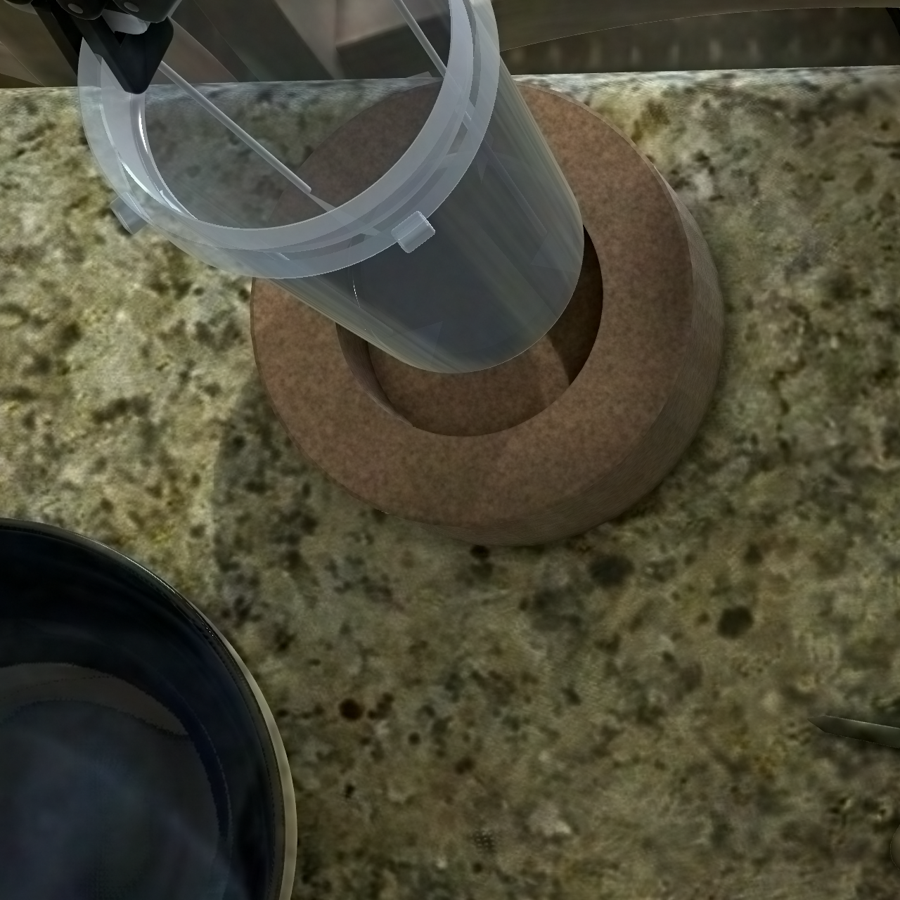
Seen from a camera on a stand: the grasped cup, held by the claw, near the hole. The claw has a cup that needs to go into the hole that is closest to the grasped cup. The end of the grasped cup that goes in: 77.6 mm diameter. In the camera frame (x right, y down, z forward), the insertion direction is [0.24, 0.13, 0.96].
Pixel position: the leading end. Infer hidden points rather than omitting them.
(465, 255)
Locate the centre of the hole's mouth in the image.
(467, 299)
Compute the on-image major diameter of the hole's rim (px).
276 px
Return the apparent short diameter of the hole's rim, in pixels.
263 px
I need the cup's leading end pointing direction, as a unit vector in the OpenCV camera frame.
[0.30, 0.25, 0.92]
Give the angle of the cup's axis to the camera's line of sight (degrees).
25°
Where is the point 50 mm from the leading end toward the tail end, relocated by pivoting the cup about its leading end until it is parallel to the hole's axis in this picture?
(423, 221)
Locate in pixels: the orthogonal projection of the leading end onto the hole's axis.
(459, 293)
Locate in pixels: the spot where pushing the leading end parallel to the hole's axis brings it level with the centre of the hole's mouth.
(473, 262)
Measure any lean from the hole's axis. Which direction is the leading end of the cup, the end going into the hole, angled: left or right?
right
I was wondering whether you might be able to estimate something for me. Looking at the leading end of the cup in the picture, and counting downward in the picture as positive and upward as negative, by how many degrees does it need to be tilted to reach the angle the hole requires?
-7°
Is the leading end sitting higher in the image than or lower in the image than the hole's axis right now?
higher
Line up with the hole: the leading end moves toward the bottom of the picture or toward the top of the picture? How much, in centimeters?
down, 1.10 cm
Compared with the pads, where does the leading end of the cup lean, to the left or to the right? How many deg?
left, 2°
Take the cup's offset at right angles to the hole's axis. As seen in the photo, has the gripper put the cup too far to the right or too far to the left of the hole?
It has put it too far to the right.
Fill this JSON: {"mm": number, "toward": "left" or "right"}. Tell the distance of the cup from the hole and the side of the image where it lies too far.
{"mm": 2.0, "toward": "right"}
